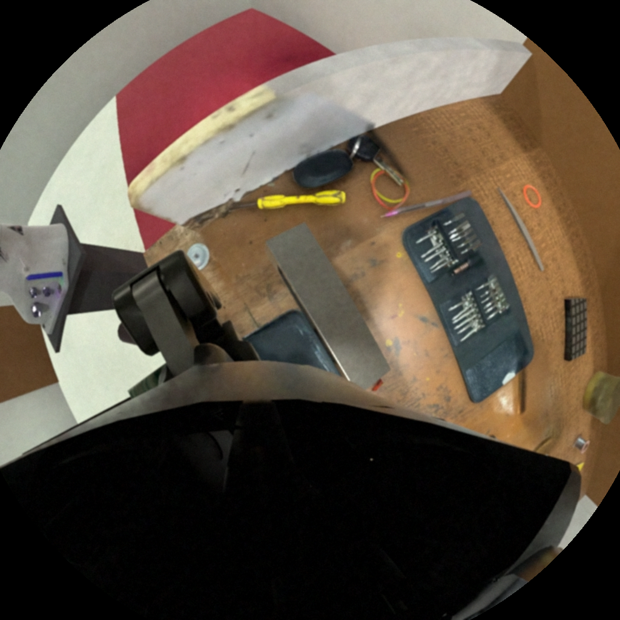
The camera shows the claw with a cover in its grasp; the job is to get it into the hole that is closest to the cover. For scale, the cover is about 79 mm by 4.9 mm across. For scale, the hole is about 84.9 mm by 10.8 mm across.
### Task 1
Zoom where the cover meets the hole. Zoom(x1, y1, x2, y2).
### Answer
zoom(210, 220, 480, 490)
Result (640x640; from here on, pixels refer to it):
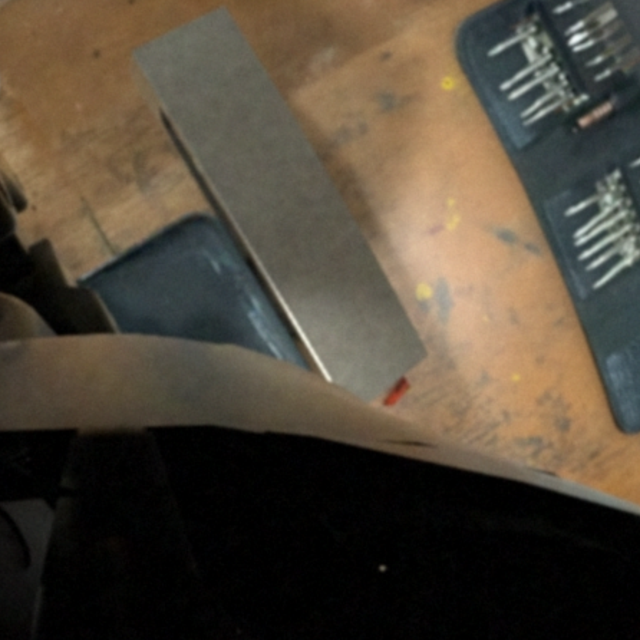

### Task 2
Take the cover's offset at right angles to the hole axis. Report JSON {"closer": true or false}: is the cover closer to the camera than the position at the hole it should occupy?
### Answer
{"closer": true}

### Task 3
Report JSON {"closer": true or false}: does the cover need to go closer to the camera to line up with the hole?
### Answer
{"closer": false}

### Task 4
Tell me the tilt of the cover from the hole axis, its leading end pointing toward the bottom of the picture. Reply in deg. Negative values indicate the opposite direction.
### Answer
0

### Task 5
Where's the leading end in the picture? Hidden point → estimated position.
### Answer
[275, 314]

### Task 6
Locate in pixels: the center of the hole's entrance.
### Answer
[228, 227]

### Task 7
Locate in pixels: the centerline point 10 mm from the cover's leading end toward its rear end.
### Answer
[248, 333]

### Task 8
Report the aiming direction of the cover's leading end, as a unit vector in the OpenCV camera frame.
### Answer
[0.83, -0.51, 0.25]

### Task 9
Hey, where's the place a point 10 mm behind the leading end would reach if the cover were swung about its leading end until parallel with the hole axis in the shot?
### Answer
[248, 333]

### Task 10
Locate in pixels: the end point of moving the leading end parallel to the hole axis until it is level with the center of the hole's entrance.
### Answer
[285, 308]
